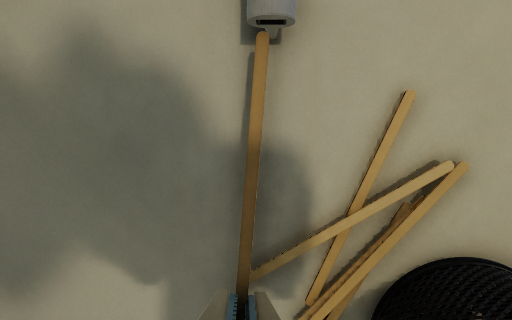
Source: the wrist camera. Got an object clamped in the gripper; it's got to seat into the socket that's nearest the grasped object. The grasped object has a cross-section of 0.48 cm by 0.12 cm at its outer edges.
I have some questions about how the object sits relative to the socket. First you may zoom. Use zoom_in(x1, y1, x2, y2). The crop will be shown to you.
zoom_in(200, 0, 320, 120)
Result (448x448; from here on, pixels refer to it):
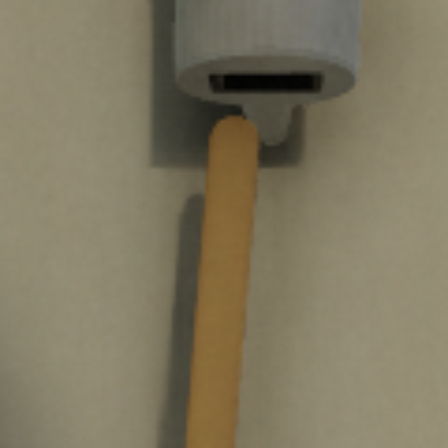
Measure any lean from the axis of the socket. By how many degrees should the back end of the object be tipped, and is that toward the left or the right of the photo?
3.7°, toward the right.
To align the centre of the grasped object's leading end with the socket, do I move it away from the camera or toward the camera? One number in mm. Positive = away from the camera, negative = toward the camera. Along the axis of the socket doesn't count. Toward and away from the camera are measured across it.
-0.6
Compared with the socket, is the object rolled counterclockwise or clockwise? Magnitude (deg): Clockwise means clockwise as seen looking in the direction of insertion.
Unclear from this view: somewhere between 22.0° clockwise and 13.0° counterclockwise. I'd look again from closer, or from another side.
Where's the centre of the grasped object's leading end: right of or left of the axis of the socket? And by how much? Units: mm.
Left, 2.7 mm
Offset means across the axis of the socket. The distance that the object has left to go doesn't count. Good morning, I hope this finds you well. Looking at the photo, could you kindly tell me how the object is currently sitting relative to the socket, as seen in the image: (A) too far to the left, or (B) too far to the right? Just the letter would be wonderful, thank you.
A
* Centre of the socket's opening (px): [266, 82]
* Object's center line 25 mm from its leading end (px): [215, 385]
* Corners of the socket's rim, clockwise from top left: [217, 74], [313, 74], [312, 90], [221, 90]
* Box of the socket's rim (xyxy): [217, 74, 313, 90]
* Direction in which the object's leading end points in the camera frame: [0.08, -0.99, -0.09]
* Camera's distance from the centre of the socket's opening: 11.5 cm
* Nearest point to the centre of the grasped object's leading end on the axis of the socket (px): [265, 116]
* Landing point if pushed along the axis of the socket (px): [237, 84]
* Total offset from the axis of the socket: 2.7 mm
